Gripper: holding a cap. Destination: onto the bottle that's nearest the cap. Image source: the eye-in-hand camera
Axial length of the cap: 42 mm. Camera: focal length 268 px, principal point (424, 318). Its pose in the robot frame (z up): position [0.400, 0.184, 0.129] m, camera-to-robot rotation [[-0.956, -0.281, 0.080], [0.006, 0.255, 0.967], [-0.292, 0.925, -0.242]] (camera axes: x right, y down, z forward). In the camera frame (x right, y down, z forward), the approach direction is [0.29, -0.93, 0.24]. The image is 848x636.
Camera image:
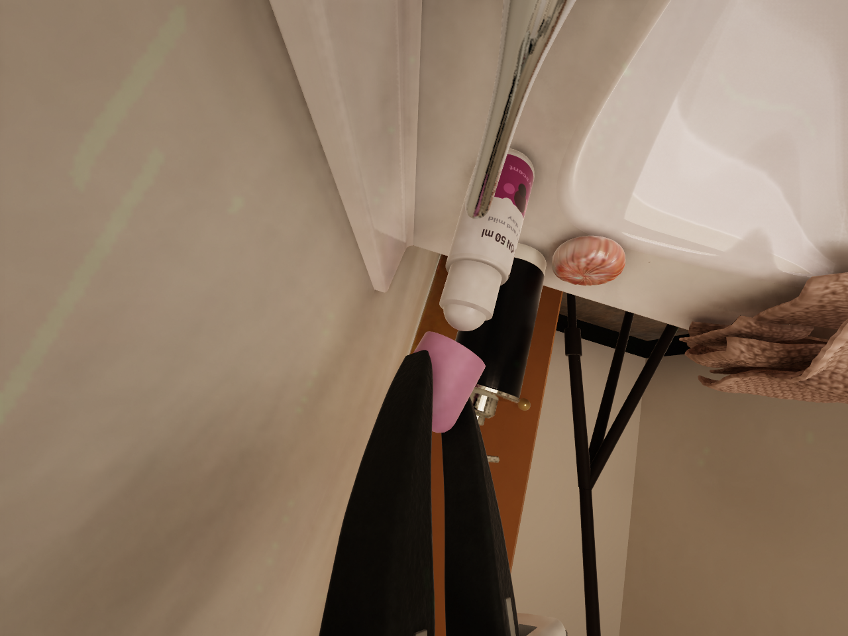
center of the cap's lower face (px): (454, 350)
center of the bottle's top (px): (459, 329)
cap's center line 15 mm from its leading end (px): (440, 374)
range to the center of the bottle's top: 14.9 cm
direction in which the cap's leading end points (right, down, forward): [0.51, -0.82, 0.26]
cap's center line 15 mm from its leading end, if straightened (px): (447, 377)
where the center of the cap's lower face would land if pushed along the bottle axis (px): (460, 329)
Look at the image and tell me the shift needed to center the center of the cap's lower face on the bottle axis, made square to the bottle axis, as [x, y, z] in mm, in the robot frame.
[0.2, -0.4, 0.0]
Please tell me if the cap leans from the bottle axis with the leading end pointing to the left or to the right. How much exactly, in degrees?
14° right
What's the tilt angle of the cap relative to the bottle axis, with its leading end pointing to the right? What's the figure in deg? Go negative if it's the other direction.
14
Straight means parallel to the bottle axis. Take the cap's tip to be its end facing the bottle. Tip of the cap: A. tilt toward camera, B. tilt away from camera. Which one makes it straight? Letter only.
A
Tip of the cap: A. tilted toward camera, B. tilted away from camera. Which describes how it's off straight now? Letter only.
B
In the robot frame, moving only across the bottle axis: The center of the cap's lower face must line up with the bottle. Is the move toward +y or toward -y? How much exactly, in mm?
Unclear from this view: probably between 8 mm -y and 2 mm +y. A closer look or another angle would help.
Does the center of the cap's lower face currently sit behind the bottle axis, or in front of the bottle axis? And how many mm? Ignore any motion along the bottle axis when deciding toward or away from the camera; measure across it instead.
Hard to tell from this view: somewhere between 2 mm in front and 9 mm behind. I'd look again from closer, or from another side.
